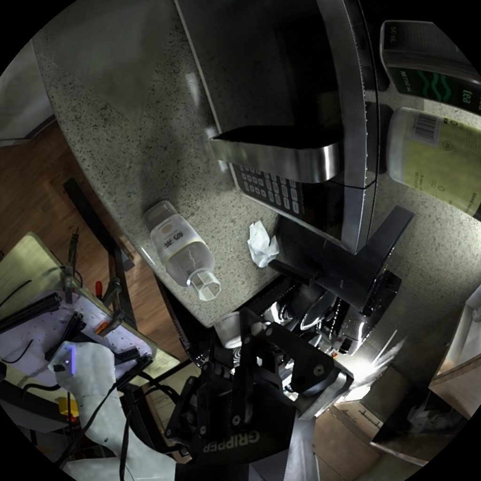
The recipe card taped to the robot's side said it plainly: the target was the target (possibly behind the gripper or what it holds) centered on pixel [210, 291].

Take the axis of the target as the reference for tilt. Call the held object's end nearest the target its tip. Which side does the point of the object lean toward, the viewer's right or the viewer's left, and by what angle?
The viewer's right, 11°
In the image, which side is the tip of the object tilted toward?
Right
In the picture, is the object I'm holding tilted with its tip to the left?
No
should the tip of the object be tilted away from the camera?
yes
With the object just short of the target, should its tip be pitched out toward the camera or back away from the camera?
Back away from the camera
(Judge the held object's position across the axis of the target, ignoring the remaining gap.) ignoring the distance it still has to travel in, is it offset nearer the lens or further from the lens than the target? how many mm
further from the lens, 6.4 mm
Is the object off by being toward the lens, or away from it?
Away from the lens, 6.4 mm.
